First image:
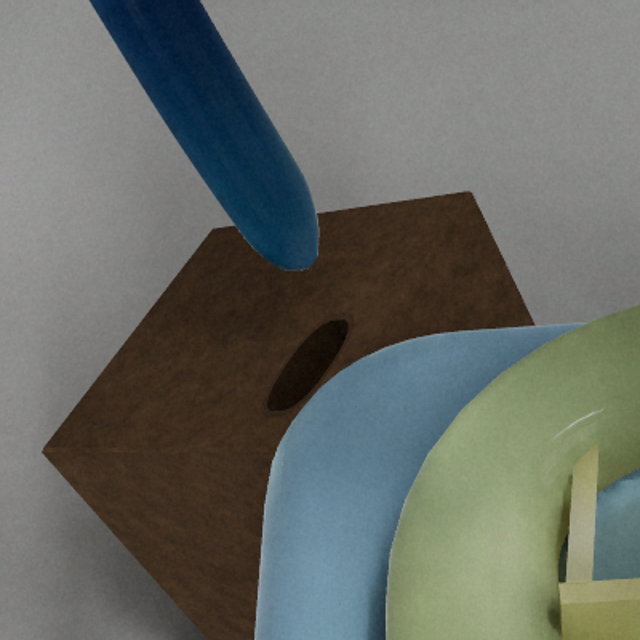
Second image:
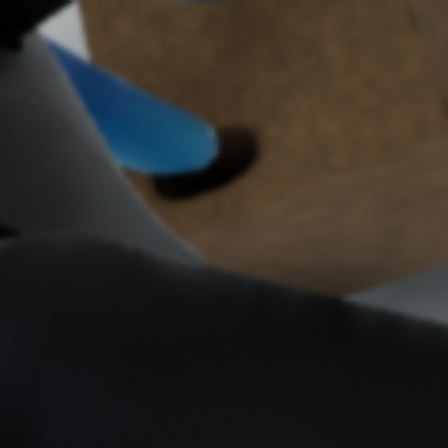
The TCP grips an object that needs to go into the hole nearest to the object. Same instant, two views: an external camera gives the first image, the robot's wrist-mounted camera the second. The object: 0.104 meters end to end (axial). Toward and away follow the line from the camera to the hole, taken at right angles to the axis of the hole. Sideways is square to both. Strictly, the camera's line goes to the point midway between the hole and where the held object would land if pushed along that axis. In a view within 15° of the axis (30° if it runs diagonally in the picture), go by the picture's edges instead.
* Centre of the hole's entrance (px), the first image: (308,364)
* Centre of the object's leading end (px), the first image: (308,261)
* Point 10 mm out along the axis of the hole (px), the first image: (266,299)
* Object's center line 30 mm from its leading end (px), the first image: (159,19)
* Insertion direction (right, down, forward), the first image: [0.42, 0.62, 0.66]
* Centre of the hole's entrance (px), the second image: (204,164)
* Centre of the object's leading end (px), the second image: (199,161)
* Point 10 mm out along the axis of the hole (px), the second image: (163,144)
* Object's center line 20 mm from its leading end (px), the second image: (107,115)
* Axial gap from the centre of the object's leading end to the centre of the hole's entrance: 11.1 mm
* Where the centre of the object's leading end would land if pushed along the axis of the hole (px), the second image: (244,183)
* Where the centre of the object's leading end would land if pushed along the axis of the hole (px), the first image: (353,335)

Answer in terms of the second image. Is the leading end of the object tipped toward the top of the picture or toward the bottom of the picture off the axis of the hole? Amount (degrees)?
0°

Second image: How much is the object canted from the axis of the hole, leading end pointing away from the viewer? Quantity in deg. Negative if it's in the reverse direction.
0

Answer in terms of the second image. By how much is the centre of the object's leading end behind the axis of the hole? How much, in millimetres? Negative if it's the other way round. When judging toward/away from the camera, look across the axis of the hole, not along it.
-6.5

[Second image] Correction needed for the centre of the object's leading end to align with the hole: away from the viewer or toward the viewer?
Away
